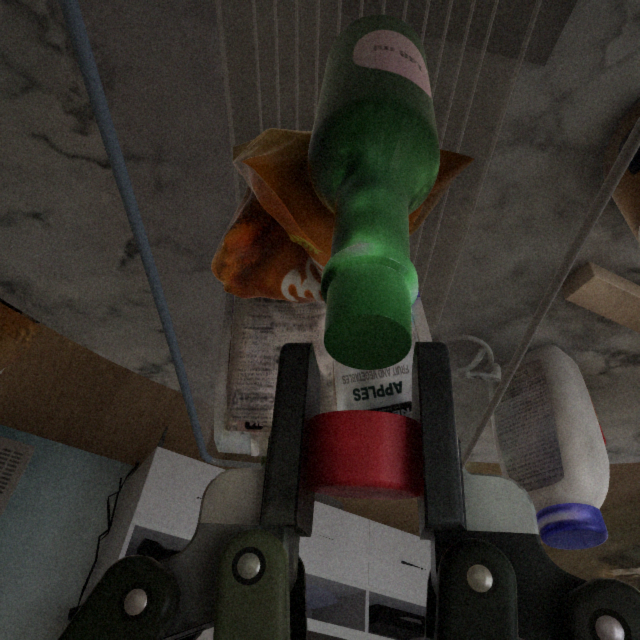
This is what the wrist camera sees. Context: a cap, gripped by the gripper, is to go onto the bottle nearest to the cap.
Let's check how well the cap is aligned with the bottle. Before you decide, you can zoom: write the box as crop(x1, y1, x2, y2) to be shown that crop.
crop(210, 270, 530, 590)
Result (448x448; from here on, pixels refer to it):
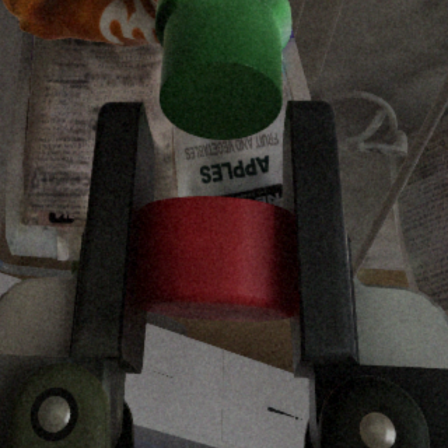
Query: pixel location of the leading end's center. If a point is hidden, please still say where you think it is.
x=215, y=216
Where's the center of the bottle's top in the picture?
x=220, y=103
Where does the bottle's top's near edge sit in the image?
x=221, y=60
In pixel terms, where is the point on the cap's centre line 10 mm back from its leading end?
x=214, y=283
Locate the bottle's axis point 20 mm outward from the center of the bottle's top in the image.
x=217, y=204
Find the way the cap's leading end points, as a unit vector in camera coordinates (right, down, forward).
[0.07, -0.90, 0.43]
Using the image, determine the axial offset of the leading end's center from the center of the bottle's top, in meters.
0.021 m
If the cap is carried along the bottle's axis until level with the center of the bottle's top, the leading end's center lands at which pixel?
x=219, y=111
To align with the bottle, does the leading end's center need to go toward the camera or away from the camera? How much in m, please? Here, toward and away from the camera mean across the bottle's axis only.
Toward, 0.002 m
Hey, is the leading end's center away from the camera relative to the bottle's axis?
Yes
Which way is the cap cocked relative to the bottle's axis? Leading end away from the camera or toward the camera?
Toward
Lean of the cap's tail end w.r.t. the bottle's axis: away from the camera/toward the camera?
Away
